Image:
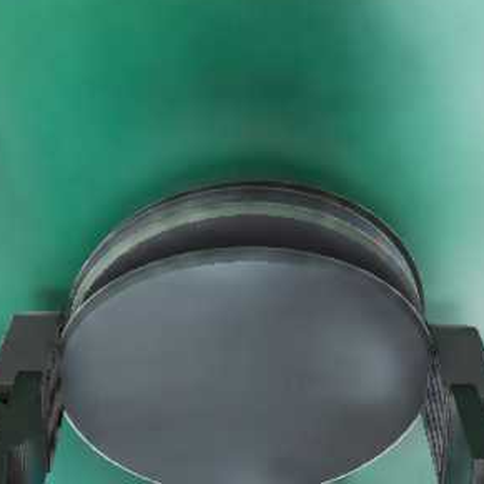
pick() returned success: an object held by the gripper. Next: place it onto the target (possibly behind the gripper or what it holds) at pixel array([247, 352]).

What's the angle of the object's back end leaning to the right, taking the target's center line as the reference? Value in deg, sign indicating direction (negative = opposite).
0
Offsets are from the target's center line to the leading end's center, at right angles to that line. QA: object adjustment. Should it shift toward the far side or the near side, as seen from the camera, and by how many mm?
Far side, 2.8 mm
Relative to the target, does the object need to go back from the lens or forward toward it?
Back from the lens, 2.8 mm.
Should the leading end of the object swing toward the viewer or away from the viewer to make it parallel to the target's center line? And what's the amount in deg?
6° away
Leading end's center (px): (244, 373)
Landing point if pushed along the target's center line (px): (243, 340)
